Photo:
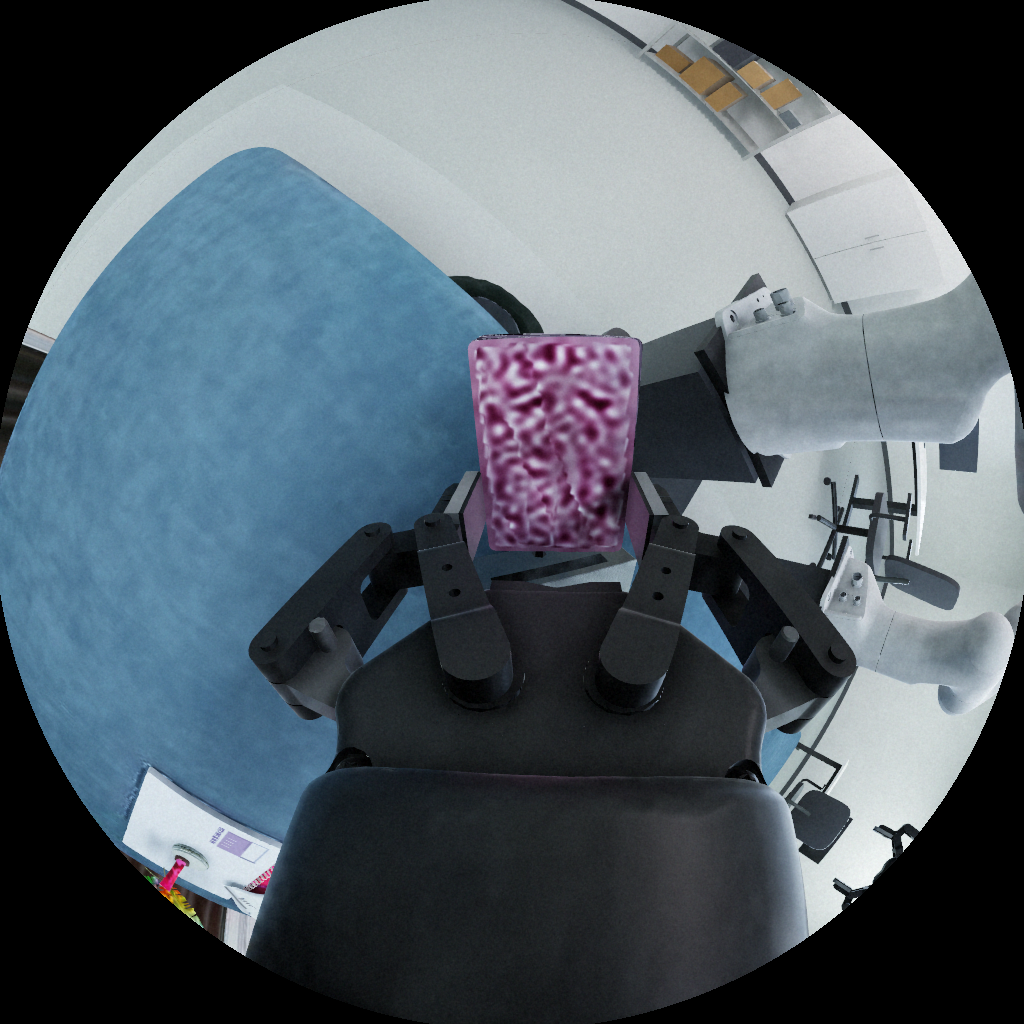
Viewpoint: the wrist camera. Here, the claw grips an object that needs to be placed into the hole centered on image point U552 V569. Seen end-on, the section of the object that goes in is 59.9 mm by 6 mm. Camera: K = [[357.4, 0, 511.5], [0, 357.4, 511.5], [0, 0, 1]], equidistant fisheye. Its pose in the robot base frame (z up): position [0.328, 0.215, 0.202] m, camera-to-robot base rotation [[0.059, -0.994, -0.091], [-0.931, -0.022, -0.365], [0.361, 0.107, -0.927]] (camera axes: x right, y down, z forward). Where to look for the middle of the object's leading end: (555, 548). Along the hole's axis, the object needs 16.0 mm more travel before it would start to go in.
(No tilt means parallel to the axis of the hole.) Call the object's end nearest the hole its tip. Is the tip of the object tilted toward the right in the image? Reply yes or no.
yes
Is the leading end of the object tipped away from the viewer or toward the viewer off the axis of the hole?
away
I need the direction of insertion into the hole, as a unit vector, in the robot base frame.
[-0.93, -0.15, -0.33]
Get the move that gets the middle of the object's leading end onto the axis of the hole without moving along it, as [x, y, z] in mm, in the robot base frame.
[2.0, -2.5, -4.5]
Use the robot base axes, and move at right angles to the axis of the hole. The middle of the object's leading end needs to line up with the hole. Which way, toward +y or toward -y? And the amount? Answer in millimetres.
2 mm -y
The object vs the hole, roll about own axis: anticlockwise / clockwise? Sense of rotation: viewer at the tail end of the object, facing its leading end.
clockwise
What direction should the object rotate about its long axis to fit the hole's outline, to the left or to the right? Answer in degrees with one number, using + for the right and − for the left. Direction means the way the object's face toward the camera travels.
27.7
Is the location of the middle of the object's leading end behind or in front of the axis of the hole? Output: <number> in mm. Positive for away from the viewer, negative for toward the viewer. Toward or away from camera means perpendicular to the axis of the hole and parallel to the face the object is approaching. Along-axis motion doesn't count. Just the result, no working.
-6
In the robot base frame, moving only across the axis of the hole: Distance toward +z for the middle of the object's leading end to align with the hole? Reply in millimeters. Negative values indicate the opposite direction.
-5
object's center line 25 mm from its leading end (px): (556, 500)
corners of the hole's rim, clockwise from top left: (489, 578), (600, 553), (608, 561), (495, 588)
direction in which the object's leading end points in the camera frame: [0.05, 0.85, 0.53]
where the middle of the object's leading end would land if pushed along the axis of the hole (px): (552, 576)
